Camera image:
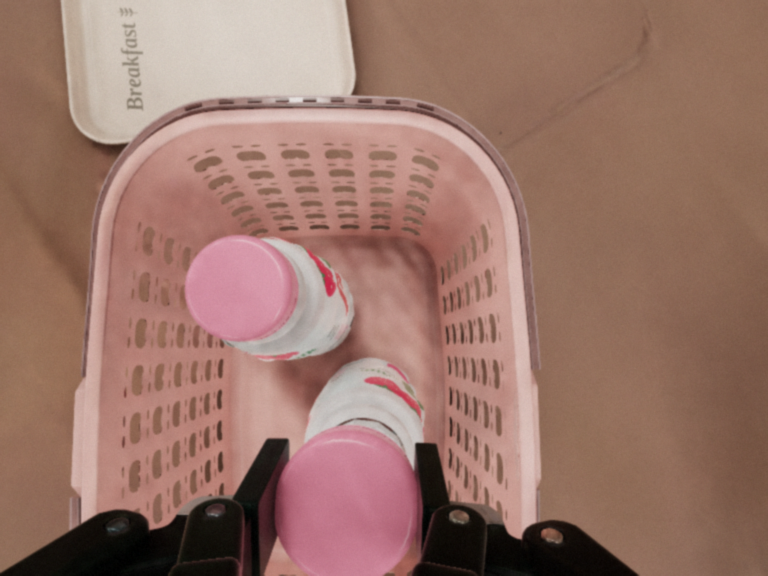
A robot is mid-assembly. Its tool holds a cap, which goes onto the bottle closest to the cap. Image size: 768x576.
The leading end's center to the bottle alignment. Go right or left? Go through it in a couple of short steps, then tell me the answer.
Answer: Leading end at (350, 494), bottle at (360, 474)
Gap along the axis ≈ 32.2 mm
Pushed straight on, it lands at (355, 467)
Its miss has a component of 5.3 px left
Scale that way ≈ 2.79 px/mm
Offset = 5.3 / 2.79 = 1.9 mm
Answer: right
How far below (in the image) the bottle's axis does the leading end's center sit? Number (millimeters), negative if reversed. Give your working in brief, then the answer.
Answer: Leading end at (350, 494), bottle at (360, 474)
Gap along the axis ≈ 32.2 mm
Pushed straight on, it lands at (355, 467)
Its miss has a component of 7.1 px up in the image
Scale that way ≈ 2.87 px/mm
Offset = 7.1 / 2.87 = 2.5 mm
Answer: -2.5
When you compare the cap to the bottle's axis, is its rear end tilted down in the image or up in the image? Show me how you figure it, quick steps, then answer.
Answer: Leading end at (350, 494)
10 mm back along its center line: (347, 502)
If it were straight, that would be at (347, 505)
The difference has a component of 2.9 px up in the image
At about 3.73 px/mm, that's 2.9 / 3.73 = 0.8 mm
Its rear end leans asin(0.8 / 10) = 5° that way, so its leading end points down in the image
Answer: up
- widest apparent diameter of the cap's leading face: 143 px
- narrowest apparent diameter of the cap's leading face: 134 px
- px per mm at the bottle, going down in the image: 2.9
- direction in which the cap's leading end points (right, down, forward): [-0.01, 0.17, 0.99]
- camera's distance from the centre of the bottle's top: 19.6 cm
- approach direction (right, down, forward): [0.00, 0.09, 1.00]
